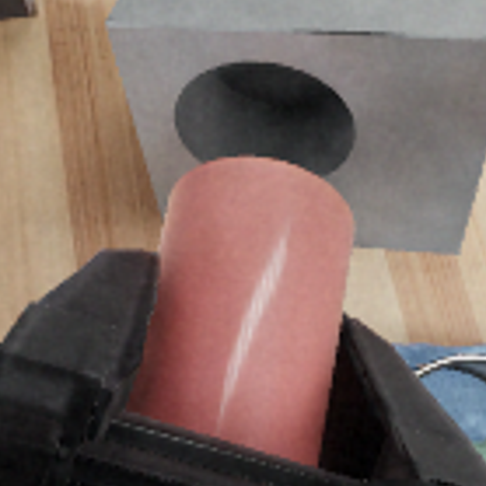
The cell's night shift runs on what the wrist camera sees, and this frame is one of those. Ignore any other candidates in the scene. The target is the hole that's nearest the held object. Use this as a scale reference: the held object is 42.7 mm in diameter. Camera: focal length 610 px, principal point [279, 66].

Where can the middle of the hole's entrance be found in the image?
[263, 130]
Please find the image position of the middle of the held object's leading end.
[260, 221]
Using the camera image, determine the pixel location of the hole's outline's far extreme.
[254, 185]
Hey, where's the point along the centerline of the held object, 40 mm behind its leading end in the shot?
[226, 404]
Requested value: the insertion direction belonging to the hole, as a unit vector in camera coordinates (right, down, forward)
[0.11, -0.66, 0.74]
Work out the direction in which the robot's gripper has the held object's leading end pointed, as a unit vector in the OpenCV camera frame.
[0.13, -0.61, 0.78]
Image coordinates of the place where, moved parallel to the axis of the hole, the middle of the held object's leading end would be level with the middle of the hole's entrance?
[273, 144]
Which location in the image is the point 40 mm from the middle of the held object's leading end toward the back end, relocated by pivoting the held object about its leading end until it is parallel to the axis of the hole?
[230, 411]
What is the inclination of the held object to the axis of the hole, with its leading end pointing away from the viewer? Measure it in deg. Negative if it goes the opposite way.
+4
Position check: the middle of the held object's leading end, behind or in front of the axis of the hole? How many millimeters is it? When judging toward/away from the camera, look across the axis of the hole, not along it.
behind, 5 mm
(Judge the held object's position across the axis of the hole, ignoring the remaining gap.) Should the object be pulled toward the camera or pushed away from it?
pulled
